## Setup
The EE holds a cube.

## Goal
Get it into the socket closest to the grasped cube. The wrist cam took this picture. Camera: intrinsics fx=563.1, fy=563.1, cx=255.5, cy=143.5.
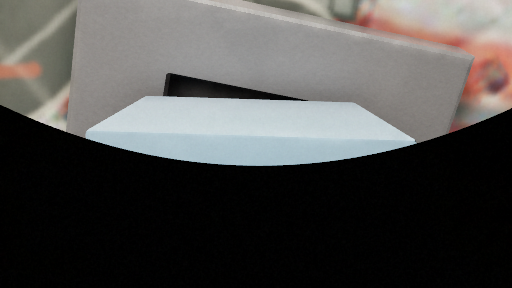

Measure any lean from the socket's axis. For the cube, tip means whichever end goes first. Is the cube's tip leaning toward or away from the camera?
It's leaning away from the camera.
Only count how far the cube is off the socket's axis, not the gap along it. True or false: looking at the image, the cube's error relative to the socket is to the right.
False
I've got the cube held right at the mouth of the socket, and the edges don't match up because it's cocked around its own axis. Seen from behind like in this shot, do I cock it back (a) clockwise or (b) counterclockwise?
a
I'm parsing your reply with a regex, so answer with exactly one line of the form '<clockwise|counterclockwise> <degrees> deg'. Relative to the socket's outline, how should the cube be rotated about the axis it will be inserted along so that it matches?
clockwise 10 deg
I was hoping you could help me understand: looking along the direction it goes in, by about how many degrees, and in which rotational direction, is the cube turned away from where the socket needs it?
10° counterclockwise
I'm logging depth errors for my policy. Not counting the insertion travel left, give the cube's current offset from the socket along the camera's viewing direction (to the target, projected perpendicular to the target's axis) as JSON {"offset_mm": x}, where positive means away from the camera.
{"offset_mm": 0.6}
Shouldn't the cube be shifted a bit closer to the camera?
Yes
